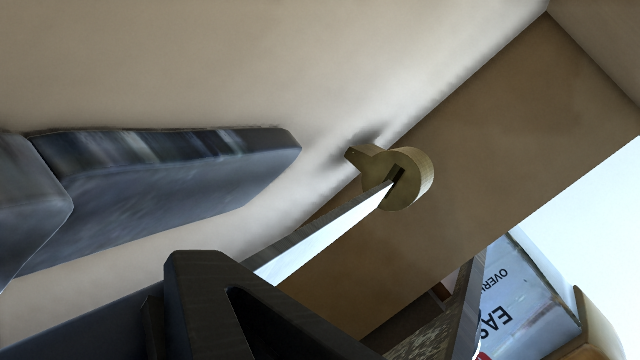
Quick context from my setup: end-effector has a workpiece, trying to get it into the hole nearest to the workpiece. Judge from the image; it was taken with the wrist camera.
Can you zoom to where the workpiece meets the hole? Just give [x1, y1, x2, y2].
[350, 140, 460, 250]
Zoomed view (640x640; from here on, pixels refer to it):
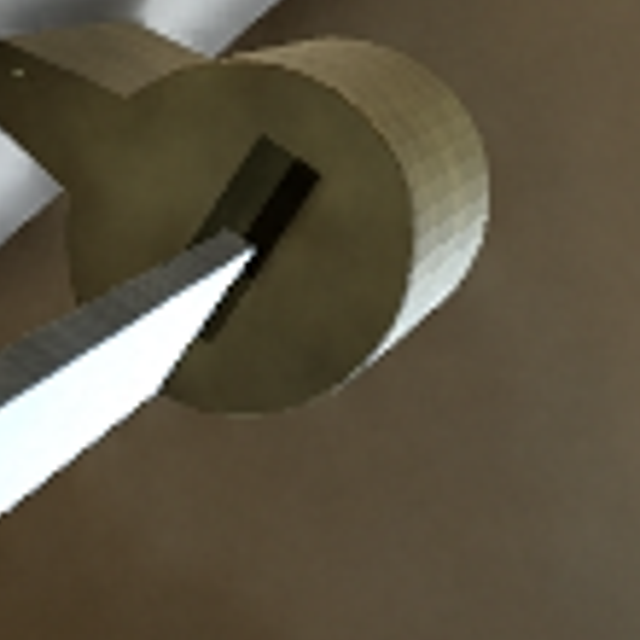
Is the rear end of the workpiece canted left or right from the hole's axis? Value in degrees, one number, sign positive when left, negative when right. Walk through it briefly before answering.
Leading end at [190, 311]
50 mm back along its center line: [32, 417]
If it were straight, that would be at [28, 404]
The difference has a component of 4.7 px right
At about 14.38 px/mm, that's 4.7 / 14.38 = 0.3 mm
Its rear end leans asin(0.3 / 50) = 0° that way
Final answer: 0
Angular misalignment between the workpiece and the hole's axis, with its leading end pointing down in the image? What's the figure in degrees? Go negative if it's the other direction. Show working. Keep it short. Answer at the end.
Leading end at [190, 311]
50 mm back along its center line: [32, 417]
If it were straight, that would be at [28, 404]
The difference has a component of 13.5 px down in the image
At about 14.69 px/mm, that's 13.5 / 14.69 = 0.9 mm
Its rear end leans asin(0.9 / 50) = 1° that way, so its leading end points up in the image
Final answer: -1
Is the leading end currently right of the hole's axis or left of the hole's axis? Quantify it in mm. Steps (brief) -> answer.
Leading end at [190, 311], hole at [235, 239]
Gap along the axis ≈ 54.6 mm
Pushed straight in, it lands at [308, 244]
Its miss has a component of 73.0 px right
Scale that way ≈ 9.86 px/mm
Offset = 73.0 / 9.86 = 7.4 mm
Final answer: 7.4 mm right
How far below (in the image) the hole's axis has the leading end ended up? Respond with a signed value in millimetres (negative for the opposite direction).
+0.2
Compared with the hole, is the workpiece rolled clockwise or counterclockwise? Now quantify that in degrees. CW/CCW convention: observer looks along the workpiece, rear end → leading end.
2° clockwise
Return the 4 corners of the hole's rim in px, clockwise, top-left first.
[261, 133], [322, 174], [210, 344], [150, 303]
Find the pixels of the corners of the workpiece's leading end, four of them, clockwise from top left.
[228, 227], [256, 247], [152, 395], [125, 375]
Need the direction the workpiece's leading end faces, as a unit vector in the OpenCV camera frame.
[0.33, -0.12, 0.94]
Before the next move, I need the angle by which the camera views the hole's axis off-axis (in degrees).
13
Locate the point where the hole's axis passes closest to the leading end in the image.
[103, 305]
